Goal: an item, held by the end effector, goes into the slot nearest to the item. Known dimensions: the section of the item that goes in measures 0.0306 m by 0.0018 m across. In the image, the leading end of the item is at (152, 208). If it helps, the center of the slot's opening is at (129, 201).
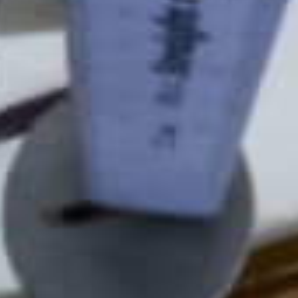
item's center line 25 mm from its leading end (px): (156, 174)
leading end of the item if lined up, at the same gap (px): (129, 200)
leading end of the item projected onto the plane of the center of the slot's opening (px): (152, 209)
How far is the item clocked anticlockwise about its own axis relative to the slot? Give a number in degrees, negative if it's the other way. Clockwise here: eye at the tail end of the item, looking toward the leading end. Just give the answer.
-19
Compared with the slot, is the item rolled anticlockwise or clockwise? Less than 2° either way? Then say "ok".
clockwise
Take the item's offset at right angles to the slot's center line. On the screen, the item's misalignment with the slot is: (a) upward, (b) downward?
(b) downward
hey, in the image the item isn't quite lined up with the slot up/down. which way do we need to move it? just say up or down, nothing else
up
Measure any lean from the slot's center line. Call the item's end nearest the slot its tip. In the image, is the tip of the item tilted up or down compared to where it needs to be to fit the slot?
down
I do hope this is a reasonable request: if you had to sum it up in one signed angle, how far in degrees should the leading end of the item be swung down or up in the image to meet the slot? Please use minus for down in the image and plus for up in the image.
+6°
